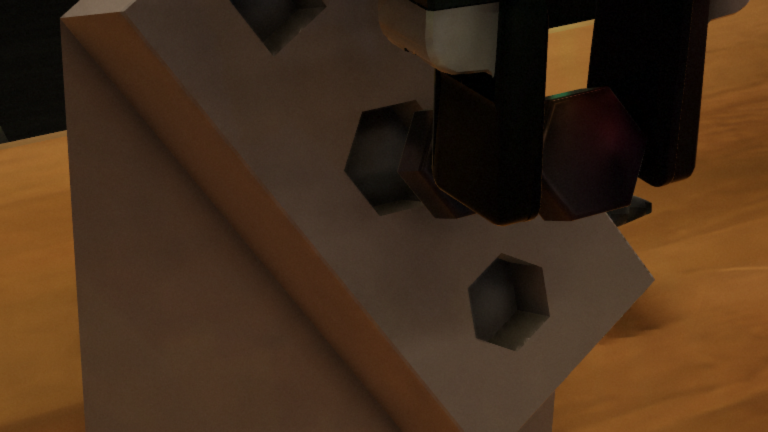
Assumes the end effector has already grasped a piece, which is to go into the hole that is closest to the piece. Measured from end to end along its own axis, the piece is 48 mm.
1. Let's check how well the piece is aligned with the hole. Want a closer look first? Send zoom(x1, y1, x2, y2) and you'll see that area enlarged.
zoom(260, 0, 630, 370)
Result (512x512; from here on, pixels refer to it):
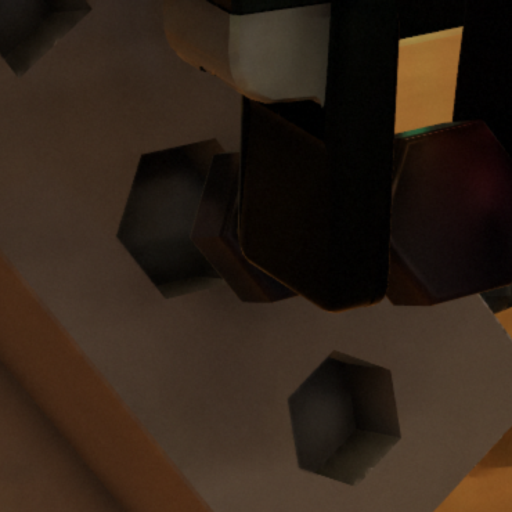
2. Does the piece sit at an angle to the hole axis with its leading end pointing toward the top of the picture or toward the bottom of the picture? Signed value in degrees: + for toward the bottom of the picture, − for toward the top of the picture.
3.0
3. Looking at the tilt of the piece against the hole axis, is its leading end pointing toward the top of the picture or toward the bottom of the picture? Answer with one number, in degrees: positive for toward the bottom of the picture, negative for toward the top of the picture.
3.0
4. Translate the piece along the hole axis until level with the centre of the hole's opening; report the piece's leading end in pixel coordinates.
[194, 215]
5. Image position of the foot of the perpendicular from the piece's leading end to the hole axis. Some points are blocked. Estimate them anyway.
[255, 223]
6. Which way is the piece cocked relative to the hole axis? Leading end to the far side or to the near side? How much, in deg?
Far side, 1.3°
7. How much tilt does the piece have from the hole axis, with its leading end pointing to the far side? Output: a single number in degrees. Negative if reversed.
1.3
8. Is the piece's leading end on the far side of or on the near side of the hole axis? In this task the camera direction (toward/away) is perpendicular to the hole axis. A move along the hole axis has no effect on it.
Far side
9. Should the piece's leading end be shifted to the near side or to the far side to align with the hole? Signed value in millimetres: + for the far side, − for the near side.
-0.6
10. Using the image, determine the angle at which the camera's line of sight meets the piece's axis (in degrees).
28.8°
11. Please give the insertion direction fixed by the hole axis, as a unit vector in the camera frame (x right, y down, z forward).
[-0.47, -0.06, 0.88]
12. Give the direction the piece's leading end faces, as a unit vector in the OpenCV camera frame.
[-0.45, -0.01, 0.89]
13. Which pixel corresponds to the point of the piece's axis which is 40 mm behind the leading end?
[422, 213]
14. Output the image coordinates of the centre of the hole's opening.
[190, 218]
